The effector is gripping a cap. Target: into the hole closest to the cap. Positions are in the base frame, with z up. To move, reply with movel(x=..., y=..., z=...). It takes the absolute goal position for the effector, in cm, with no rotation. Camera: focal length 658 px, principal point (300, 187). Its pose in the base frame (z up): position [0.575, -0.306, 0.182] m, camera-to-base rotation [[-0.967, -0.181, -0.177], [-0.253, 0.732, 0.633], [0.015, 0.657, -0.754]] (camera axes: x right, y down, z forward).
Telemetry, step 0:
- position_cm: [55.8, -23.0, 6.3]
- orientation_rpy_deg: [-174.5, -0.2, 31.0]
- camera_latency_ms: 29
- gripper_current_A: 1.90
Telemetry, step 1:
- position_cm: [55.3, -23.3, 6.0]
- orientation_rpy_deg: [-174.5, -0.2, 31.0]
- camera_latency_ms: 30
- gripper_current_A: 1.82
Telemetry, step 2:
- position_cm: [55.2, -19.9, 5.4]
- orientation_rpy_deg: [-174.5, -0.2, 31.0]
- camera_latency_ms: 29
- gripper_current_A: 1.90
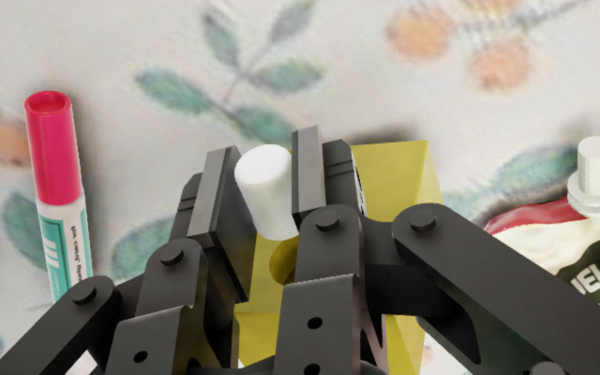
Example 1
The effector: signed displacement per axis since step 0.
[-0.6, 3.1, -0.9]
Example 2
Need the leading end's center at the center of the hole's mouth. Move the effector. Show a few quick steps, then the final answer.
Now at [55.2, -19.9, 5.4]
Move by [-1.0, 1.8, -0.3]
x: 55.2 - 1.0 = 54.2
y: -19.9 + 1.8 = -18.1
z: 5.4 - 0.3 = 5.1
=> movel(x=54.2, y=-18.1, z=5.1)
